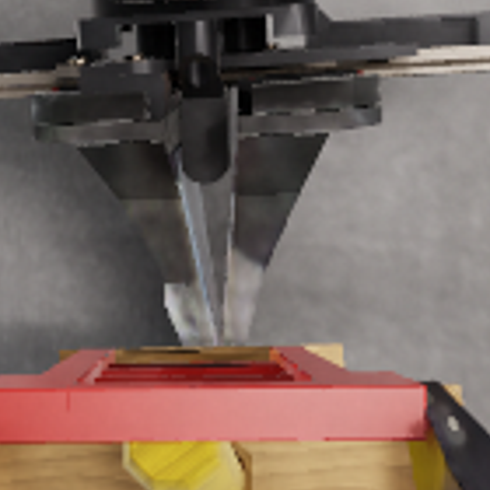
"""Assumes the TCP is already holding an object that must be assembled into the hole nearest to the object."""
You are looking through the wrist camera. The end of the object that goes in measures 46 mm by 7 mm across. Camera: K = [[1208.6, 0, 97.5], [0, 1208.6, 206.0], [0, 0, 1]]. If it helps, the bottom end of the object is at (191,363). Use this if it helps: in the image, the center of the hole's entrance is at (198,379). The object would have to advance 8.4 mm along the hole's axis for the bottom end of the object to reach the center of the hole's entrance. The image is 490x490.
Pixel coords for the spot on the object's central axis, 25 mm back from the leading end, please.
(192,371)
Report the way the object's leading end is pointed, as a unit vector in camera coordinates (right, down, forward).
[0.07, 0.06, 1.00]
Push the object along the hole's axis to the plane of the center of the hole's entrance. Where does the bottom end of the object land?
(195,371)
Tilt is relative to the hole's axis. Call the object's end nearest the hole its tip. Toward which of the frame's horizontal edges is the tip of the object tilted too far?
Toward the top edge
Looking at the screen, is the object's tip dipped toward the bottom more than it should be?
No
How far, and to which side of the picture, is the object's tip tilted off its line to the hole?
5° to the left
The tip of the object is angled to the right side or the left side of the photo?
It is angled to the left side.
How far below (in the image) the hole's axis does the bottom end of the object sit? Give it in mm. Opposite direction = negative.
-1.7
